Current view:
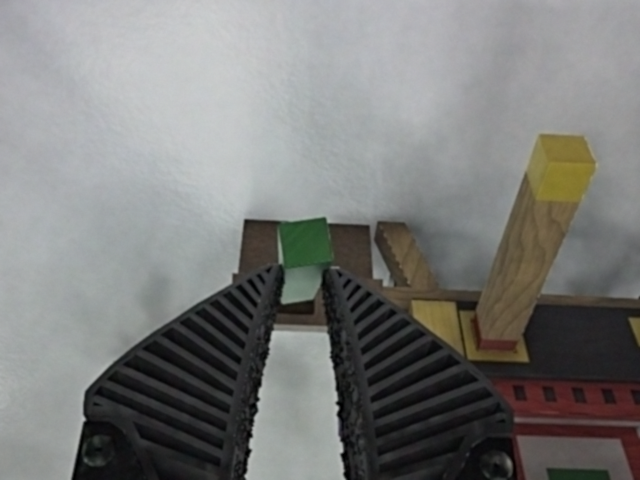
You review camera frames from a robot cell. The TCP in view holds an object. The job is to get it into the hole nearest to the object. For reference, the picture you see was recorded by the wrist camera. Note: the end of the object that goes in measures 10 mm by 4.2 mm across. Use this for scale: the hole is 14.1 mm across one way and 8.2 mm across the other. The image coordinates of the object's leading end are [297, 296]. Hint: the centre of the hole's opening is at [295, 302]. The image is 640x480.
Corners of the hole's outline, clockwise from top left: [275, 290], [315, 292], [315, 315], [274, 313]
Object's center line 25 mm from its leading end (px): [299, 283]
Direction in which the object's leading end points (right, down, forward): [-0.05, 0.22, 0.97]
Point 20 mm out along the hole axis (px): [296, 294]

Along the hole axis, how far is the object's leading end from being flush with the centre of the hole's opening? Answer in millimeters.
Can't tell exactly from nearly end-on: roughly 15 to 41 mm. A side view would help.
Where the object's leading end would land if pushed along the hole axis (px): [294, 309]

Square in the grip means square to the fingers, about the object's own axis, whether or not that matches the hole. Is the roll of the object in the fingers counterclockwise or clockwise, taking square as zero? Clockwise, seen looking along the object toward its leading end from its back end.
Counterclockwise

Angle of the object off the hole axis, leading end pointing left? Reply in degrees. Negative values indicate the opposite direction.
0

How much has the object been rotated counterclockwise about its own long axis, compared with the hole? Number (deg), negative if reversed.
11

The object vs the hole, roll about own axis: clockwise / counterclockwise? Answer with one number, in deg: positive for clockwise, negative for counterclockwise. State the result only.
-11

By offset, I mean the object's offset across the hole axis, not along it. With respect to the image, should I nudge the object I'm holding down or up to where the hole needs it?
up

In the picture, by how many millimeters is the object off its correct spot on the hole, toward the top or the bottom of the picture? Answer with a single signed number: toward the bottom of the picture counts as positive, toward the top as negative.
+2 mm

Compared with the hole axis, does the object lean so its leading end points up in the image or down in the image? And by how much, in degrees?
0°
